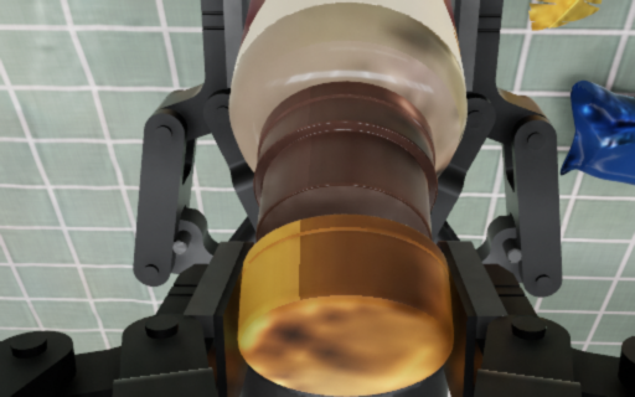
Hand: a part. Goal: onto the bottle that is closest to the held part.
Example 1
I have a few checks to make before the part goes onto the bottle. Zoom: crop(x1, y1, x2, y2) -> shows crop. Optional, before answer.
crop(260, 57, 600, 397)
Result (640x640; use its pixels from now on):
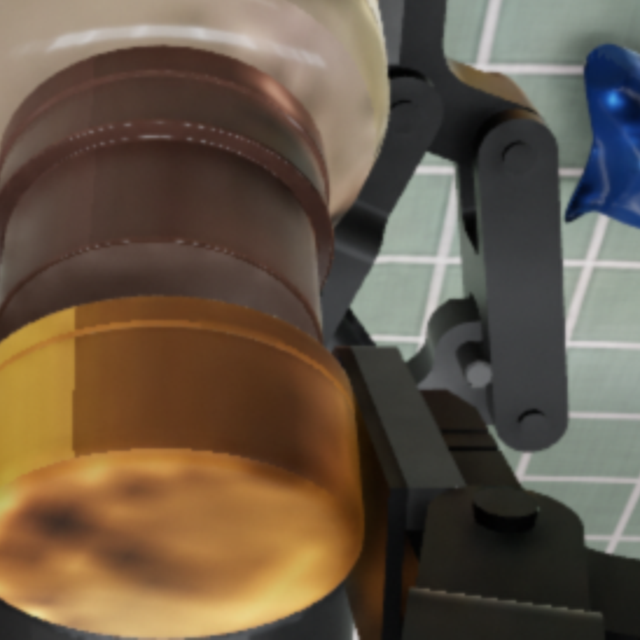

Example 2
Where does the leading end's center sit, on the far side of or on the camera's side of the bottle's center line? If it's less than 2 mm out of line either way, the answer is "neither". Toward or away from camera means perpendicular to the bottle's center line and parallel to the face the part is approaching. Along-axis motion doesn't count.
far side

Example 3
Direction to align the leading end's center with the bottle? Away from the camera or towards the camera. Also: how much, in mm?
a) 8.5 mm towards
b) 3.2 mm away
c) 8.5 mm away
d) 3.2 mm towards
d
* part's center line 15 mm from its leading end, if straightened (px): [156, 537]

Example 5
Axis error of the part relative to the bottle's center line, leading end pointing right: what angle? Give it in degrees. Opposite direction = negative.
-1.1
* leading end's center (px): [158, 413]
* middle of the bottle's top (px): [155, 357]

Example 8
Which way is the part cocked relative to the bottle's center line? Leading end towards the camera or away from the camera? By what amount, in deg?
towards, 5.0 degrees

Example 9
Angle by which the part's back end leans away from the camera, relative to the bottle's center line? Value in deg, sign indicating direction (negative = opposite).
5.0
